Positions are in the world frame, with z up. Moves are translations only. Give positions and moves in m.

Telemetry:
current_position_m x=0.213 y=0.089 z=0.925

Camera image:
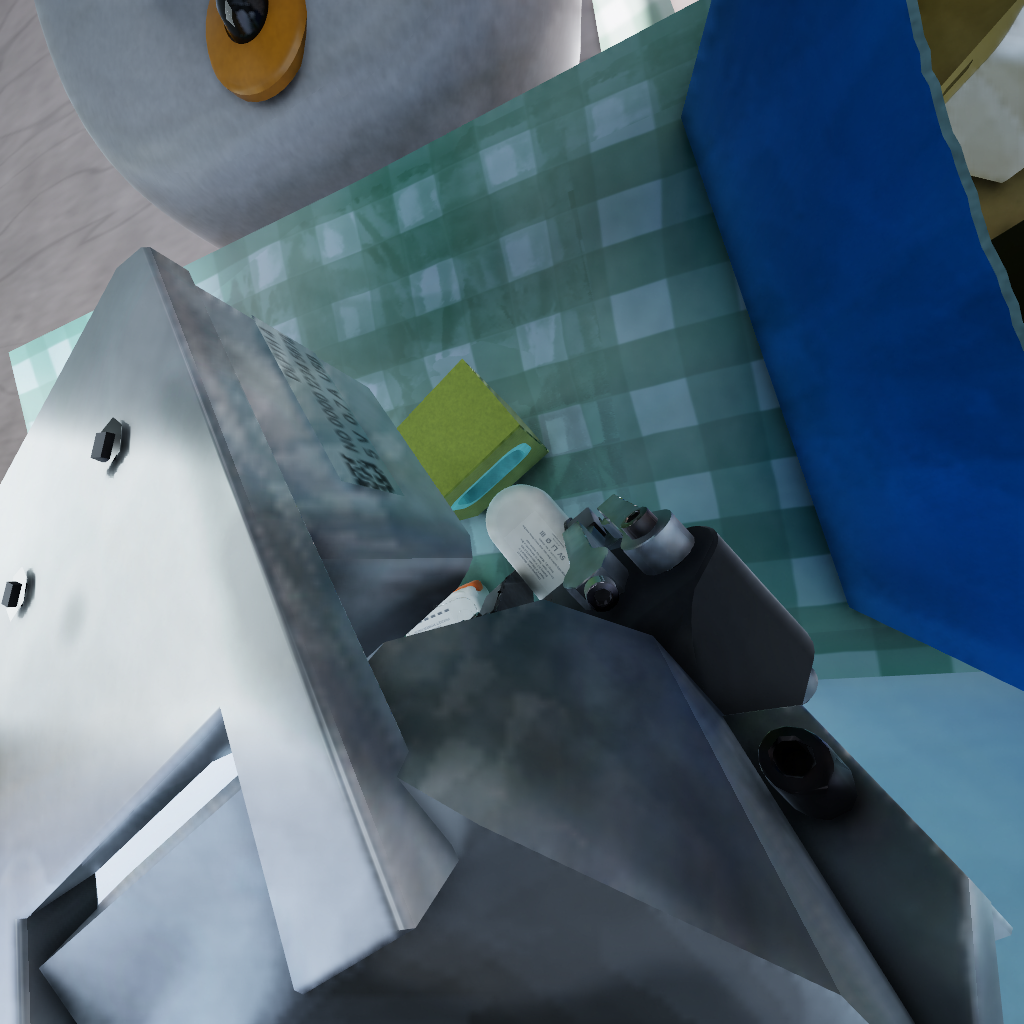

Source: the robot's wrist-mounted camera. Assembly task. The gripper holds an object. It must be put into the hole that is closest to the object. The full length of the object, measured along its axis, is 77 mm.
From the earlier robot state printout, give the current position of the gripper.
x=0.213 y=0.089 z=0.925
